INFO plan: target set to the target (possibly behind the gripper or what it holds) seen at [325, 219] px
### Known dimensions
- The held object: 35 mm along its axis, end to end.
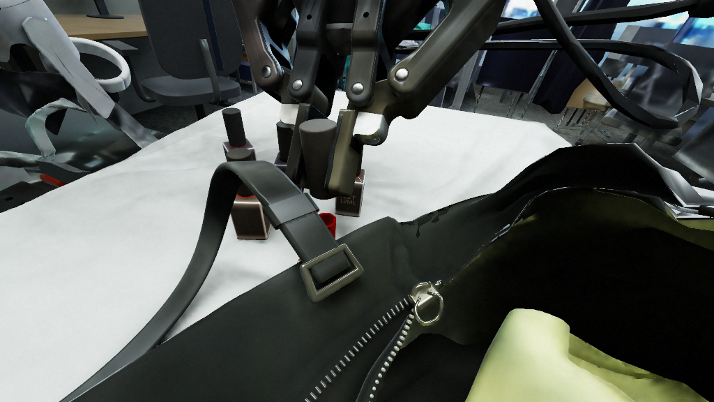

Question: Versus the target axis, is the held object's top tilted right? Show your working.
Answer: Lower end at (326, 190)
30 mm back along its center line: (319, 135)
If it were straight, that would be at (326, 136)
The difference has a component of 7.7 px left
At about 2.25 px/mm, that's 7.7 / 2.25 = 3.4 mm
Its top leans asin(3.4 / 30) = 7° that way, so its lower end points right
Answer: no

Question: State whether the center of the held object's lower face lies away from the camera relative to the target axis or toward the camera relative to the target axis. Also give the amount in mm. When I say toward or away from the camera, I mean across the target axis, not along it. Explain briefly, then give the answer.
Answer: Lower end at (326, 190), target at (325, 219)
Gap along the axis ≈ 20.7 mm
Pushed straight on, it lands at (325, 219)
Its miss has a component of 0.1 px toward the camera
Scale that way ≈ 1.2 px/mm
Offset = 0.1 / 1.2 = 0.1 mm
Answer: toward, 0.1 mm
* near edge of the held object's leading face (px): (325, 200)
